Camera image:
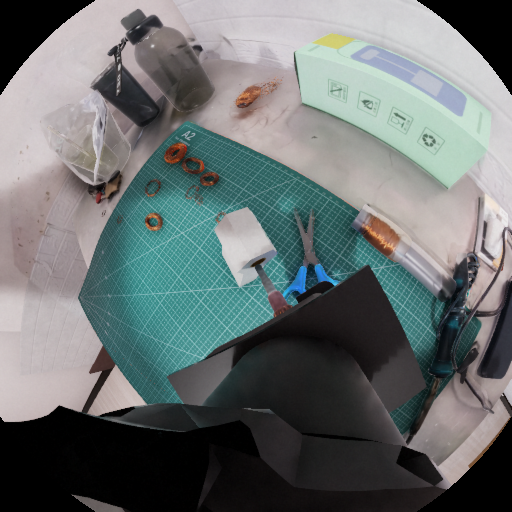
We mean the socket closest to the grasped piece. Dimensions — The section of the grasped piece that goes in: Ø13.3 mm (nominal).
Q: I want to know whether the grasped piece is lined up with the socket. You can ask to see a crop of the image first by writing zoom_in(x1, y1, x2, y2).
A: zoom_in(200, 220, 300, 320)
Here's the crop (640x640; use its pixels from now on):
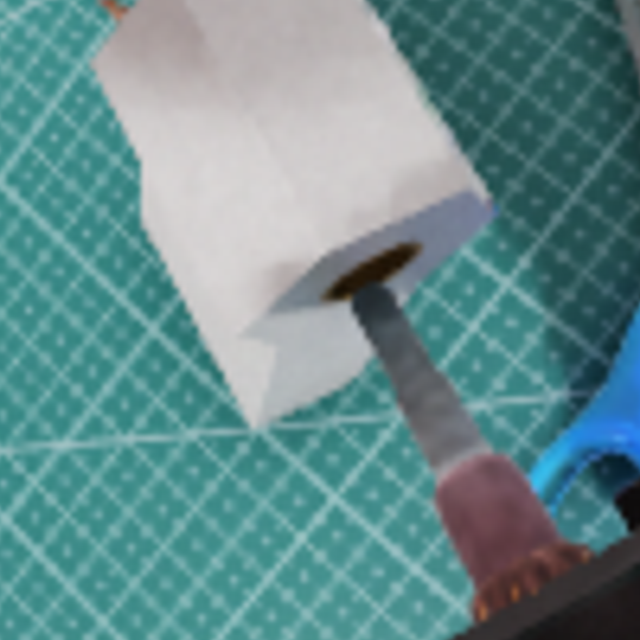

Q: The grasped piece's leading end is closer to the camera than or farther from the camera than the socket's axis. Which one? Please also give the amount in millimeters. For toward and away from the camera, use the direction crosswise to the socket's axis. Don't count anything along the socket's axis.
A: Unclear from this view: probably between 12.0 mm closer and 4.0 mm farther. A closer look or another angle would help.

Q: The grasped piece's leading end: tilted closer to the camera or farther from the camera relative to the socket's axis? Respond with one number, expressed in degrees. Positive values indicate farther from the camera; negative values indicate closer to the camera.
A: 10.4

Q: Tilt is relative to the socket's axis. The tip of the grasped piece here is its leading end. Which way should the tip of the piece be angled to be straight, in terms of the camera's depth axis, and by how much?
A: Toward the camera, 10.4°

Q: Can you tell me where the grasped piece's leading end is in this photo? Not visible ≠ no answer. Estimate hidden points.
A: (367, 292)

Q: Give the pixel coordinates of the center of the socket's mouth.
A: (372, 273)

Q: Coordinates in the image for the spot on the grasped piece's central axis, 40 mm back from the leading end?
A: (501, 531)

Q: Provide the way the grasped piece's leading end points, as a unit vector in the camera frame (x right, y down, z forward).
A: [-0.44, -0.78, 0.45]

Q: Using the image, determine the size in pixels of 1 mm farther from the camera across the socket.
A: 1.7

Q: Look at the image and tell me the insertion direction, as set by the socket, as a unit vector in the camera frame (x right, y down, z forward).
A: [-0.48, -0.83, 0.28]

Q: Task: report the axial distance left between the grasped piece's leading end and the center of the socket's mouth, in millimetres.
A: 1.9 mm

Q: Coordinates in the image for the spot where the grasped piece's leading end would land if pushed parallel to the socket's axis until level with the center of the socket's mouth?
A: (360, 281)
